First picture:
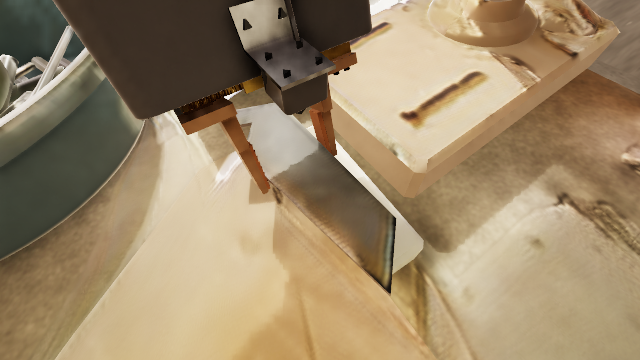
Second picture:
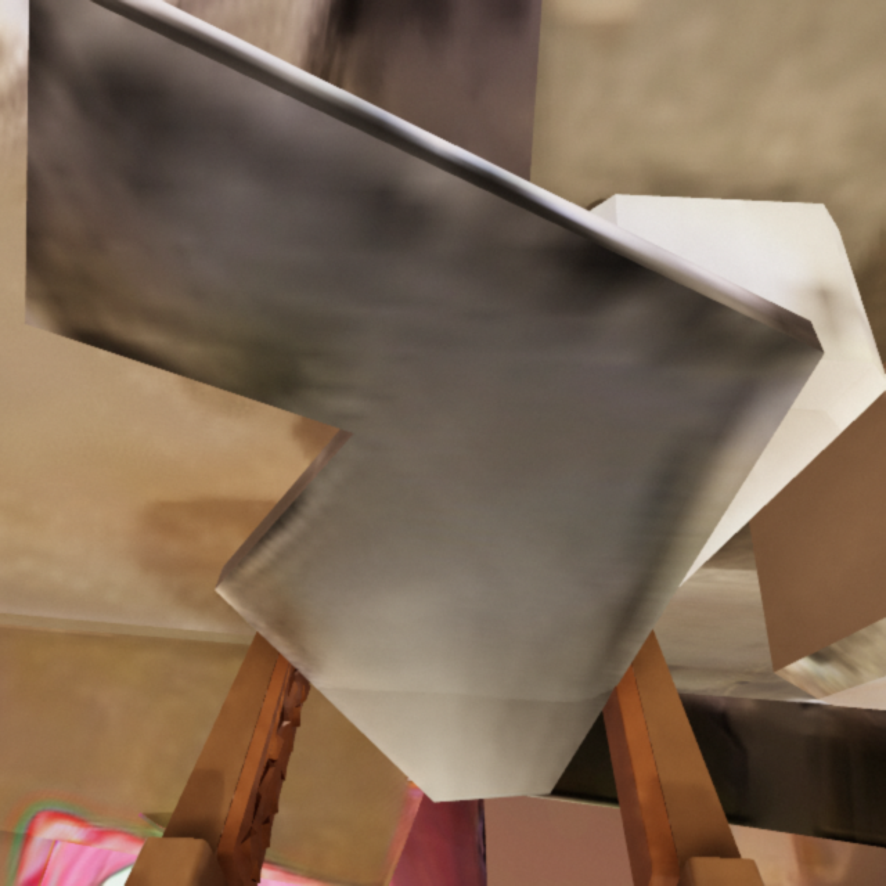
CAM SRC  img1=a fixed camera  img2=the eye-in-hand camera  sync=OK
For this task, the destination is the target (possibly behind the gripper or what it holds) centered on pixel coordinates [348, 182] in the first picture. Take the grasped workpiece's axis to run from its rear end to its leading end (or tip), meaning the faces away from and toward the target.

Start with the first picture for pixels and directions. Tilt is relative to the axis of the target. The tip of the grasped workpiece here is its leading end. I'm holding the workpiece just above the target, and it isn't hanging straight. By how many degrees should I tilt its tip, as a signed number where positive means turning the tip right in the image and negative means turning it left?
-4°
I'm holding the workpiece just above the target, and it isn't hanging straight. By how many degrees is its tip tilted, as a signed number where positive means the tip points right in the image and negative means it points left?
4°
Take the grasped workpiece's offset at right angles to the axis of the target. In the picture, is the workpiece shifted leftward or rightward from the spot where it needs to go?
It's shifted leftward.
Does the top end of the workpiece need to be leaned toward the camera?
Yes
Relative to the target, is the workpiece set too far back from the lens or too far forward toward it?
Too far forward toward the lens, 2.7 mm.
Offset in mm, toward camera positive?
2.7 mm
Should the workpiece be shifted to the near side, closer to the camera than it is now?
No
